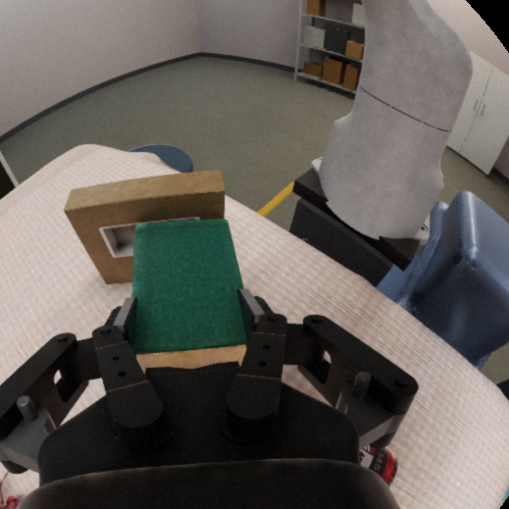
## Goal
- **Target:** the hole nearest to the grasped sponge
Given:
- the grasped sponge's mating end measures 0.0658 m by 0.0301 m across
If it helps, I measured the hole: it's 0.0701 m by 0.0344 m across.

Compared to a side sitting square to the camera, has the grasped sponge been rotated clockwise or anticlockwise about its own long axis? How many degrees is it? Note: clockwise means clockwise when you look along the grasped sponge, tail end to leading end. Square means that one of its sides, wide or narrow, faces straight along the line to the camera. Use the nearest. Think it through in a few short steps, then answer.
Across its leading end, its midline runs from (139, 238) to (225, 232)
Square to the camera, that would run from (139, 239) to (225, 232)
So it's rolled about 0°
Answer: 0 degrees

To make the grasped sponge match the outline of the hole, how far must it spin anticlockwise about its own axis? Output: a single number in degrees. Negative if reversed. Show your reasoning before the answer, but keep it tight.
Across its leading end, its midline runs from (139, 238) to (225, 232)
Matched to the hole, that would run from (139, 240) to (225, 231)
So it's rolled about 3° clockwise
Answer: 3

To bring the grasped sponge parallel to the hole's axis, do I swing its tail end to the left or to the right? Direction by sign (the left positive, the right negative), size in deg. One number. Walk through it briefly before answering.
Leading end at (182, 235)
50 mm back along its center line: (186, 288)
If it were straight, that would be at (185, 293)
The difference has a component of 0.6 px to the right
At about 1.58 px/mm, that's 0.6 / 1.58 = 0.4 mm
Its tail end leans asin(0.4 / 50) = 0° that way
Answer: 0

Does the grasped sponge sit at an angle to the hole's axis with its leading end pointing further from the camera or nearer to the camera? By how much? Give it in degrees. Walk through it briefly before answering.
Leading end at (182, 235)
50 mm back along its center line: (186, 288)
If it were straight, that would be at (185, 293)
The difference has a component of 4.8 px nearer to the camera
At about 0.81 px/mm, that's 4.8 / 0.81 = 5.9 mm
Its tail end leans asin(5.9 / 50) = 7° that way, so its leading end points further from the camera
Answer: further, 7 degrees

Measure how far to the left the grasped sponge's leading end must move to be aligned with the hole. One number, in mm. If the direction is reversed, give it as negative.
23.1

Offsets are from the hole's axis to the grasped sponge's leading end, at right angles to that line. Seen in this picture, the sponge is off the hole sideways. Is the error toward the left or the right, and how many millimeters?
Toward the right, 23.1 mm

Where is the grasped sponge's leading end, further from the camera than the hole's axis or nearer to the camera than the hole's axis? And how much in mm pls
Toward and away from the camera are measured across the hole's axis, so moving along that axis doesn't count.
nearer, 7.2 mm

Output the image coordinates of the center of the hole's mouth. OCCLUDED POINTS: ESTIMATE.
(152, 238)

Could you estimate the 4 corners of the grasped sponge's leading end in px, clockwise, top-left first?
(136, 223), (226, 217), (224, 247), (142, 253)

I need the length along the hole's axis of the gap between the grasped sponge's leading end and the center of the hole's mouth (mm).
3.5 mm

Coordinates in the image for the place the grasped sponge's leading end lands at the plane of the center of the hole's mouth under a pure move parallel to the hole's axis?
(182, 232)
